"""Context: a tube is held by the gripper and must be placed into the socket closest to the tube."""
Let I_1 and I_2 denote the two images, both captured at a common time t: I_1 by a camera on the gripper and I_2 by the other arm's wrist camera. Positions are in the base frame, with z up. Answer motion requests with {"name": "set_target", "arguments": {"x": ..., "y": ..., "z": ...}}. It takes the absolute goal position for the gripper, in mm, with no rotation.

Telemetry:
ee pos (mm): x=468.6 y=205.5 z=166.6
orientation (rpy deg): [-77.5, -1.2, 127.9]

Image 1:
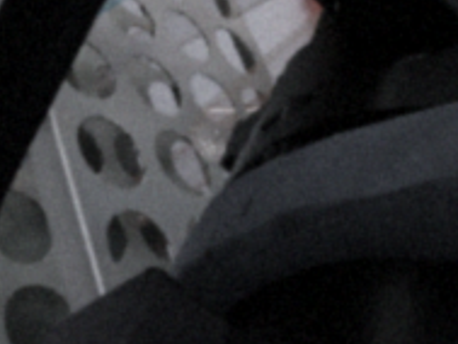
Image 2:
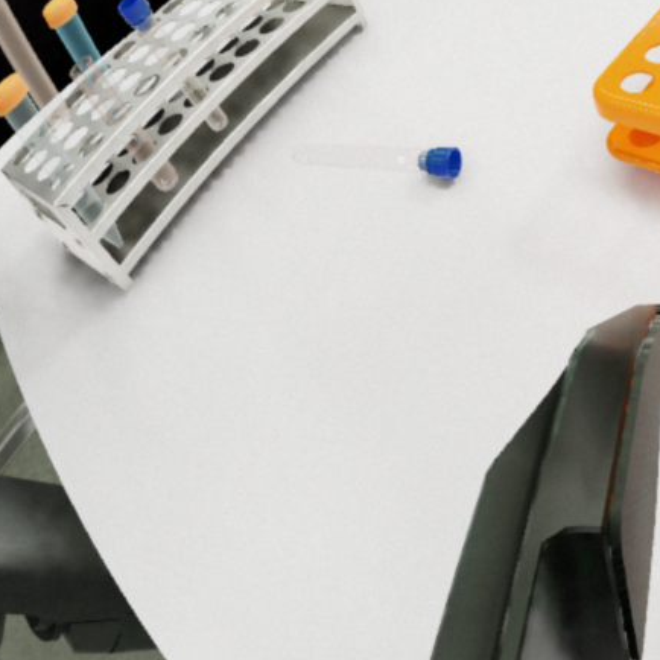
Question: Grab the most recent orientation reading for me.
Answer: [-77.5, -1.2, 127.9]
